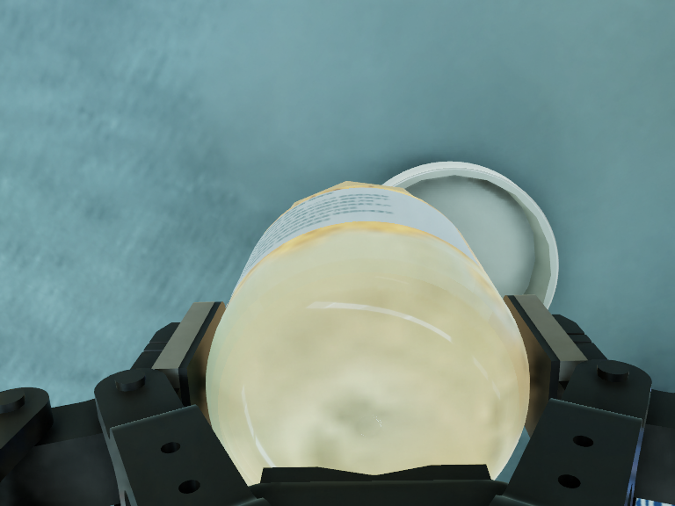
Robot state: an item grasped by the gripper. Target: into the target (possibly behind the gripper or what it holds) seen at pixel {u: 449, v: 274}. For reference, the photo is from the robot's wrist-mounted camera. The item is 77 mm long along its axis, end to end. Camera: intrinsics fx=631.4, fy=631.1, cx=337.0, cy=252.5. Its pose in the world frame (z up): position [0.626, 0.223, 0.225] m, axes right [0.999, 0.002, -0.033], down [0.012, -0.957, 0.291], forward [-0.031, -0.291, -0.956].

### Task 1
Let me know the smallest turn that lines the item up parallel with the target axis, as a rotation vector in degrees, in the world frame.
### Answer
[-1, -1, 0]
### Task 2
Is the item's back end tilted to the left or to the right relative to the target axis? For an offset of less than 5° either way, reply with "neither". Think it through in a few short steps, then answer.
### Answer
Leading end at (360, 282)
50 mm back along its center line: (364, 359)
If it were straight, that would be at (360, 356)
The difference has a component of 3.2 px to the right
At about 4.37 px/mm, that's 3.2 / 4.37 = 0.7 mm
Its back end leans asin(0.7 / 50) = 1° that way, so its leading end points to the left
Answer: neither
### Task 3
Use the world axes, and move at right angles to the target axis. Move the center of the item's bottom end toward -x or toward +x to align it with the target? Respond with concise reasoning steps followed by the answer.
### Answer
Move to the right ≈ 27.7 mm, along [0.97, 0.23, 0.00]
Move away from the viewer ≈ 8.2 mm, along [0.23, -0.97, 0.00]
x: 27.7 × 0.97 + 8.2 × 0.23 = 28.8 mm
Answer: +x
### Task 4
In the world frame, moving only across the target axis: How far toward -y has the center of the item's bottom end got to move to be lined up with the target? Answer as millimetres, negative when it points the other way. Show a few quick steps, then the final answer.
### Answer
Move to the right ≈ 27.7 mm, along [0.97, 0.23, 0.00]
Move away from the viewer ≈ 8.2 mm, along [0.23, -0.97, 0.00]
y: 27.7 × 0.23 + 8.2 × -0.97 = -1.6 mm
Answer: 1.6
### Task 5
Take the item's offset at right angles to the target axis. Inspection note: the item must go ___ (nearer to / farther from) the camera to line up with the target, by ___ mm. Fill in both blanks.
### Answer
Farther from, 8.2 mm
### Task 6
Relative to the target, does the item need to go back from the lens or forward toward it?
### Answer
Back from the lens, 8.2 mm.
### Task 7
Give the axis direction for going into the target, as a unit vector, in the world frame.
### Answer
[0.00, 0.00, -1.00]
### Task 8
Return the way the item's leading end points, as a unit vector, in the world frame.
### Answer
[-0.02, 0.01, -1.00]
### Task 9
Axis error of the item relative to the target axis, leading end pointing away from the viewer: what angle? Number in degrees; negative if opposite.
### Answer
-1
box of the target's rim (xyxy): [350, 175, 550, 364]
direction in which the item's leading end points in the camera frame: [0.01, -0.30, 0.95]
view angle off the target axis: 20°
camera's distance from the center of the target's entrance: 20.7 cm
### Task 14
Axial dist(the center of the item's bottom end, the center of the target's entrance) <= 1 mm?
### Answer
no
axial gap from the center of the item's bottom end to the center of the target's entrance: 13.2 mm
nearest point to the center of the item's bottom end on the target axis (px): (455, 288)
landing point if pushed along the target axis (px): (360, 269)
